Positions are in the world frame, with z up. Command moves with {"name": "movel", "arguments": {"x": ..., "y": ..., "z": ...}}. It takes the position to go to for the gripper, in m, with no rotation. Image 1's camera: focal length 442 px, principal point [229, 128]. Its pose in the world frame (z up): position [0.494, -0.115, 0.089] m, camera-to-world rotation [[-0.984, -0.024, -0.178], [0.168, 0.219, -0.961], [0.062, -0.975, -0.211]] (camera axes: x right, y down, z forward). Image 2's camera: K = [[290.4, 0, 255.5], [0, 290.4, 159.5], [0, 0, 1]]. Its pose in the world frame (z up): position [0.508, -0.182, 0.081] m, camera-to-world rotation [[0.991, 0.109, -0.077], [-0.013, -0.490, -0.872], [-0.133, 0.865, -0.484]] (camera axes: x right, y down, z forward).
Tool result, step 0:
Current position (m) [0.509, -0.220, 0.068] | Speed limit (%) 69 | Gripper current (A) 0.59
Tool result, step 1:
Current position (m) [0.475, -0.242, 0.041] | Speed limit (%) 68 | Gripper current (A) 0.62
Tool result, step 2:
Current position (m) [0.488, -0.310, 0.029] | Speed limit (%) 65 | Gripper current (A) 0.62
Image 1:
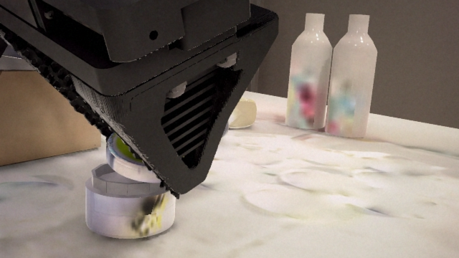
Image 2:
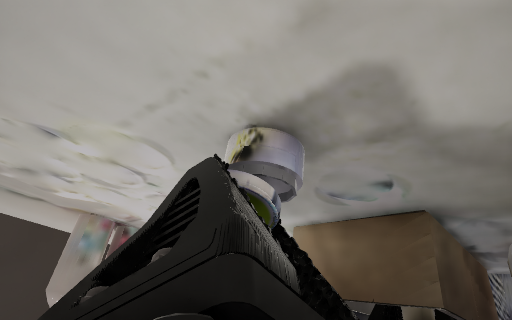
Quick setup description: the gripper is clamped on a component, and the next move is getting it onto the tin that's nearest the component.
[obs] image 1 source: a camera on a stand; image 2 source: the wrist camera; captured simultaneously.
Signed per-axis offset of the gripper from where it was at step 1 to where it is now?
[0.013, -0.068, -0.012]
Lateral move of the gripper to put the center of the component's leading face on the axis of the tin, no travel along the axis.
{"name": "movel", "arguments": {"x": 0.498, "y": -0.316, "z": 0.029}}
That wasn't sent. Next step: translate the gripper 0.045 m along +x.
{"name": "movel", "arguments": {"x": 0.533, "y": -0.310, "z": 0.029}}
